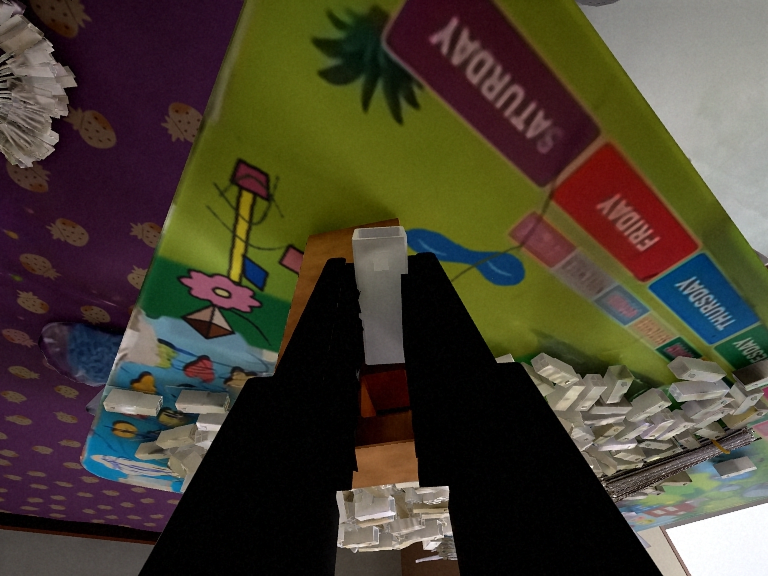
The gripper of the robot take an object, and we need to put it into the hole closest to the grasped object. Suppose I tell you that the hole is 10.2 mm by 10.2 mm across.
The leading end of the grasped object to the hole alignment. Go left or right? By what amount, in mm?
3 mm left

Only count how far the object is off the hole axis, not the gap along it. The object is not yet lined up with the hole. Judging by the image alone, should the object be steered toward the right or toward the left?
Toward the left

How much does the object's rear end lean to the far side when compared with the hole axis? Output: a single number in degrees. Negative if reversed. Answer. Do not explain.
16.4

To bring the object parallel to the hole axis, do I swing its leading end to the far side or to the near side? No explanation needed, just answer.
Far side

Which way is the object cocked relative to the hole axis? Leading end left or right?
Left

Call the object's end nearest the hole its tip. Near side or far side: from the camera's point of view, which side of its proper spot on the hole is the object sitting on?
Far side

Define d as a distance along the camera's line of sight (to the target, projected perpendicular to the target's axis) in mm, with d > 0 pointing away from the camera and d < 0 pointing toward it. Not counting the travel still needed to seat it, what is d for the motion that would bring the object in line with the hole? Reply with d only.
-5

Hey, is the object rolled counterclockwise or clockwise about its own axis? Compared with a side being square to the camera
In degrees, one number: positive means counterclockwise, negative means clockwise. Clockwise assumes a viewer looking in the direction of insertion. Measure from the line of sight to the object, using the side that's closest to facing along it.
-0.2
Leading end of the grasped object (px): (386, 351)
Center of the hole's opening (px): (384, 392)
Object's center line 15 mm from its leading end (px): (382, 287)
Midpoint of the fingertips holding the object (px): (382, 290)
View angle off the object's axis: 57.2°
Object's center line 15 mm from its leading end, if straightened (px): (371, 301)
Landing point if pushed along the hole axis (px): (391, 368)
